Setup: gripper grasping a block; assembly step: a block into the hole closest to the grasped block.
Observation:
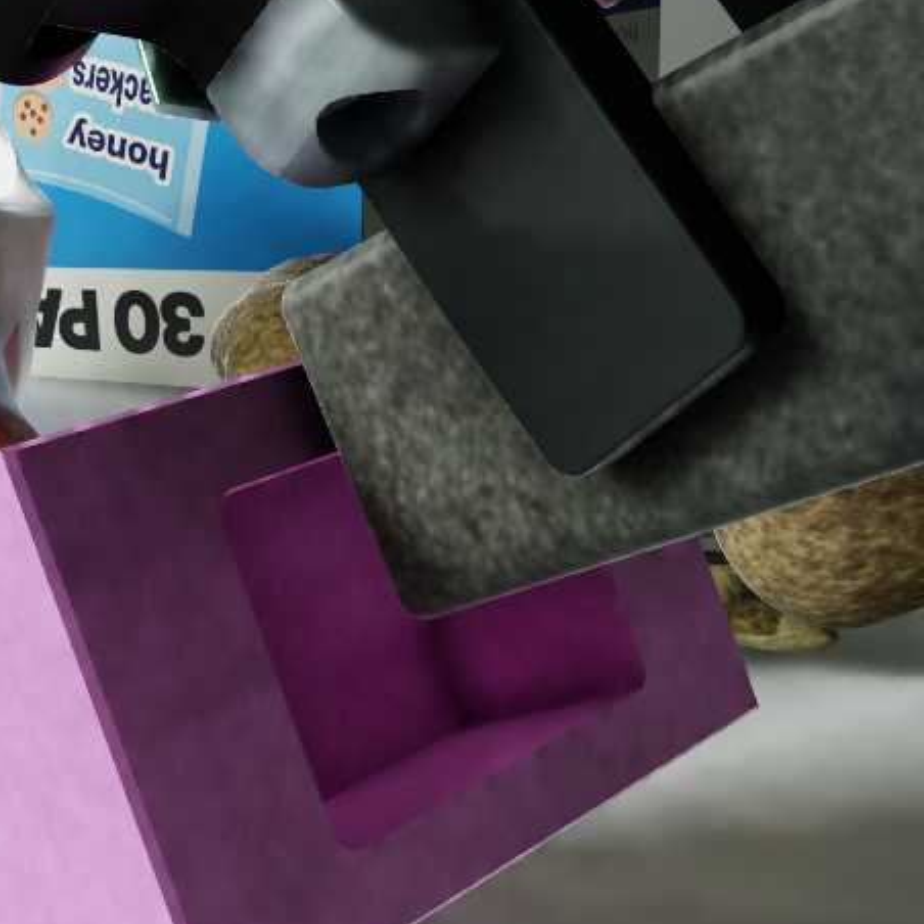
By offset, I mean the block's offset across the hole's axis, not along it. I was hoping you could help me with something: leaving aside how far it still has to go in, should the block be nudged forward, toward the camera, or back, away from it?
forward
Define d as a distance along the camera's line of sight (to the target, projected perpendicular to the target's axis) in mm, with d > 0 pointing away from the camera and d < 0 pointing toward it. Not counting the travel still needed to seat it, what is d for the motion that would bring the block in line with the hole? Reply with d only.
-12
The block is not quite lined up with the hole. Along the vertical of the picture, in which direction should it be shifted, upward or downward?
Downward
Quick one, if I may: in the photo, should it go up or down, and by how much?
Down, 16 mm
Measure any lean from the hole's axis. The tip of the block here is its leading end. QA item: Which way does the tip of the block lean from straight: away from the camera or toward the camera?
The tip leans 8° away from the camera.
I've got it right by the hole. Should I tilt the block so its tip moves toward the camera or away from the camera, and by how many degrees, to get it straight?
Tip toward the camera, 8°
